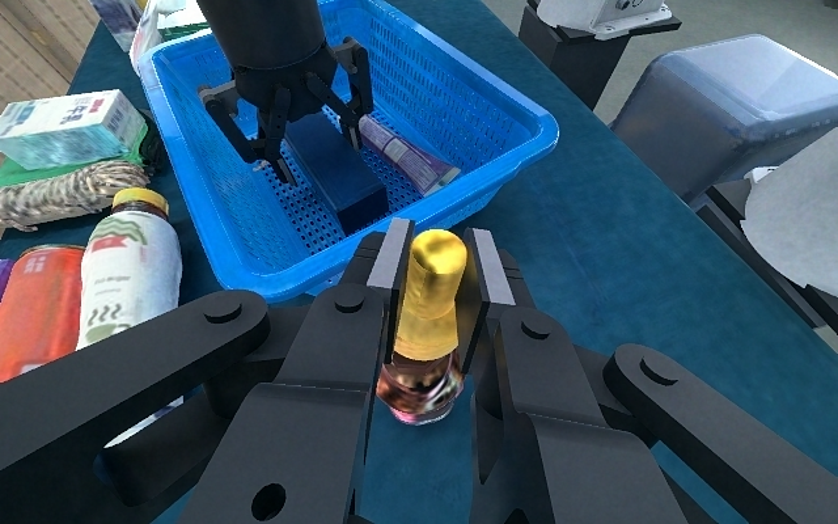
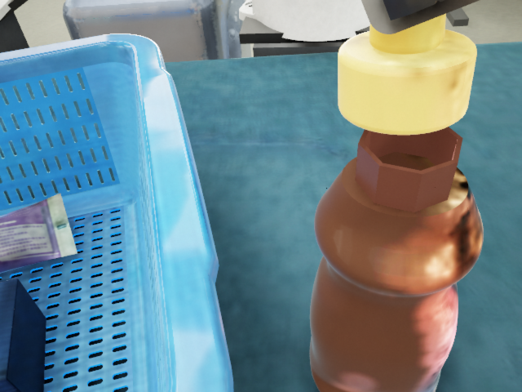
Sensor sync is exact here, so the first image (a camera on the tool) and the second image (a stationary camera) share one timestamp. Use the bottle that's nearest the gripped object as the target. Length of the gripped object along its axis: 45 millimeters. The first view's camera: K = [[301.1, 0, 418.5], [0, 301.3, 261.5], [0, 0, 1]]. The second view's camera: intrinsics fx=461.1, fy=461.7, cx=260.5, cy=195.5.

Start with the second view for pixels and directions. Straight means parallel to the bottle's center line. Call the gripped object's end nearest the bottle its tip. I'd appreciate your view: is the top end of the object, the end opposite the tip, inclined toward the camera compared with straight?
No

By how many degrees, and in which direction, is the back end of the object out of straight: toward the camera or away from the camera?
7°, away from the camera
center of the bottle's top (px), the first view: (413, 333)
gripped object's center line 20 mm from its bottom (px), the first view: (428, 293)
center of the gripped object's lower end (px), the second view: (400, 107)
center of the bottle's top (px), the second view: (410, 140)
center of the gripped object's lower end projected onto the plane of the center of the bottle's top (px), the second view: (396, 131)
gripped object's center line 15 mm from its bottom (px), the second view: (404, 56)
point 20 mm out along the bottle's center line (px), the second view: (421, 79)

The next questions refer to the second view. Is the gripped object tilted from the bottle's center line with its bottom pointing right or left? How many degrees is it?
4° right

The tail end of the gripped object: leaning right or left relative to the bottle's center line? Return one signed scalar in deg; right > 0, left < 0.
-4

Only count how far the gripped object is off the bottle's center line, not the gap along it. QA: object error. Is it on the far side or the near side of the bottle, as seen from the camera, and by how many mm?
Far side, 3.7 mm

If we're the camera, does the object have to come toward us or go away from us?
toward us
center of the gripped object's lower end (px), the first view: (422, 316)
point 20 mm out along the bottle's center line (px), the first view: (411, 317)
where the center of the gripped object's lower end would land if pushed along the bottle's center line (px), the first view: (422, 323)

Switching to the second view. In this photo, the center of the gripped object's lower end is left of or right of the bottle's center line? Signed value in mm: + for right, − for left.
-4.3
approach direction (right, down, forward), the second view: [0.08, 0.73, 0.68]

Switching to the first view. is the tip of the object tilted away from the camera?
no

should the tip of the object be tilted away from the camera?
yes

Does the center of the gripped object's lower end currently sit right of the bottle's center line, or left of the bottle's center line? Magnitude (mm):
3.9 mm right

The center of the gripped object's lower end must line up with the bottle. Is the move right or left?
left
